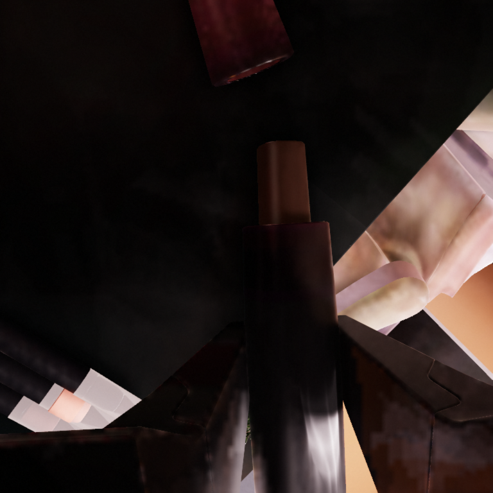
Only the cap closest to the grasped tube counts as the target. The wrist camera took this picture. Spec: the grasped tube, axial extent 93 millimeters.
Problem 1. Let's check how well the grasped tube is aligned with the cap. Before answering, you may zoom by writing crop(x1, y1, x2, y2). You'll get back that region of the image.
crop(110, 50, 410, 350)
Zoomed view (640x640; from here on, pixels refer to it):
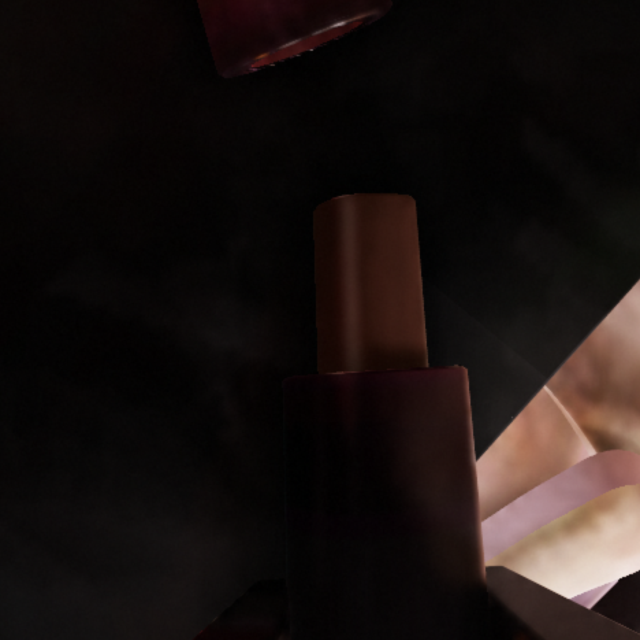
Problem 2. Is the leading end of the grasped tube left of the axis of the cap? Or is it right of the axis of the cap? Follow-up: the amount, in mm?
0.5 mm right
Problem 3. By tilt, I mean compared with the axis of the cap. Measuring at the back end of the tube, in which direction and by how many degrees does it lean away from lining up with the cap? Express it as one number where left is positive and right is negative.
+15°
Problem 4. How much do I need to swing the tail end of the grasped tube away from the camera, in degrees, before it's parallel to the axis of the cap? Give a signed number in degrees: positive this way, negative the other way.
+17
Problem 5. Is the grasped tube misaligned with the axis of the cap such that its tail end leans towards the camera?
Yes
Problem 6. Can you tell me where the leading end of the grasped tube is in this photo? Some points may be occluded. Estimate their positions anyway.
(363, 202)
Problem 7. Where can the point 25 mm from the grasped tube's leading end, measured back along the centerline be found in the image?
(376, 421)
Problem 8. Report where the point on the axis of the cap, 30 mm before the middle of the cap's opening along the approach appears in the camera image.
(395, 311)
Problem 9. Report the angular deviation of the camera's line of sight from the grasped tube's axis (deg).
79
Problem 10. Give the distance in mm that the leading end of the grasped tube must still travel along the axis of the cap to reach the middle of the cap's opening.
17.5 mm
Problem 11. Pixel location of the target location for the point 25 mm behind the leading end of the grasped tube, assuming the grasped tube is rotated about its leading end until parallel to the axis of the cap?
(429, 400)
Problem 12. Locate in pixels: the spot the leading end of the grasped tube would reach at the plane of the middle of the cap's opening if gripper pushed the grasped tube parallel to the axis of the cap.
(311, 45)
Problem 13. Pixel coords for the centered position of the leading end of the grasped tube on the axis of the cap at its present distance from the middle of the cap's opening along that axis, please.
(360, 206)
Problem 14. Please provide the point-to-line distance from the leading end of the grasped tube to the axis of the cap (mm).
3.3
